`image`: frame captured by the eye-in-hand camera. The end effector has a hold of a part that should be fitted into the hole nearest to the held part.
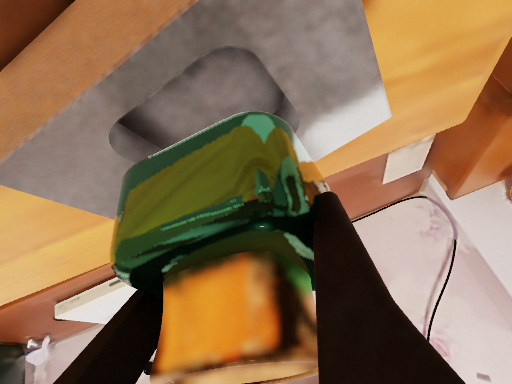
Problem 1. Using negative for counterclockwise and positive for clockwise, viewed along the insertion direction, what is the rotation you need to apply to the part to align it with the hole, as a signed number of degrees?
-2.0°
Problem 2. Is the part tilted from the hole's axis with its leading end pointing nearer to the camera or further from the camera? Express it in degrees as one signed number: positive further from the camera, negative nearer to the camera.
5.8
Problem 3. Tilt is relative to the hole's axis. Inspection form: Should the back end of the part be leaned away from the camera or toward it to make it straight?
The back end should be leaned 5.8° away from the camera.
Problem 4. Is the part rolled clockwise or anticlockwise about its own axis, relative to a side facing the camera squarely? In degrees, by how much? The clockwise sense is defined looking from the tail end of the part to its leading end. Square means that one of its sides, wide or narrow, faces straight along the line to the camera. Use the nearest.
28.9° anticlockwise
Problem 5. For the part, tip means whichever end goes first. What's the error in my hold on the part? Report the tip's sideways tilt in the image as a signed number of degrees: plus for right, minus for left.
12.0°
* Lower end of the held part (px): [232, 184]
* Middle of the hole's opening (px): [213, 133]
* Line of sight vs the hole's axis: 49.1°
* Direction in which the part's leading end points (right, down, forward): [-0.10, -0.81, 0.57]
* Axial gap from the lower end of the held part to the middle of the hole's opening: 17 mm
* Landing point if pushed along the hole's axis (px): [214, 133]
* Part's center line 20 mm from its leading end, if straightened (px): [259, 261]
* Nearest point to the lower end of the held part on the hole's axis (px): [231, 185]
